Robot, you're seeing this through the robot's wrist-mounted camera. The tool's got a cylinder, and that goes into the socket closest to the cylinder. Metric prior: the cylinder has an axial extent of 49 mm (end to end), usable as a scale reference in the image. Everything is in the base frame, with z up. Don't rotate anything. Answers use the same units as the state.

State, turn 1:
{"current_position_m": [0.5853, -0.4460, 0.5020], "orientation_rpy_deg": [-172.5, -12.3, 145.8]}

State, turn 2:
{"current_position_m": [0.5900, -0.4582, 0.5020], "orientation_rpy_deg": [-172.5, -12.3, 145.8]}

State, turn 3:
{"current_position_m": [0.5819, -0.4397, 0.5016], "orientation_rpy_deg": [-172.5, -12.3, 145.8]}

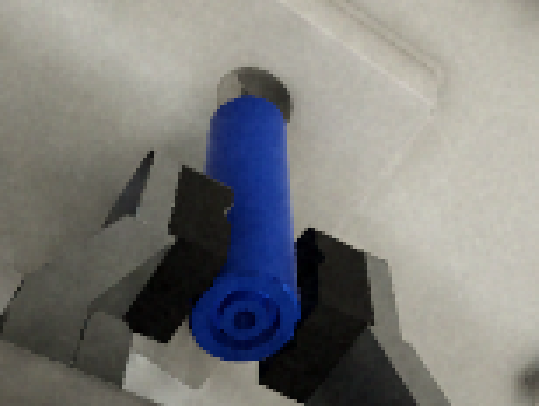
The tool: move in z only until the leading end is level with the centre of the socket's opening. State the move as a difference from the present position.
[0.0000, 0.0000, -0.0048]
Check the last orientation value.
[-172.5, -12.3, 145.8]
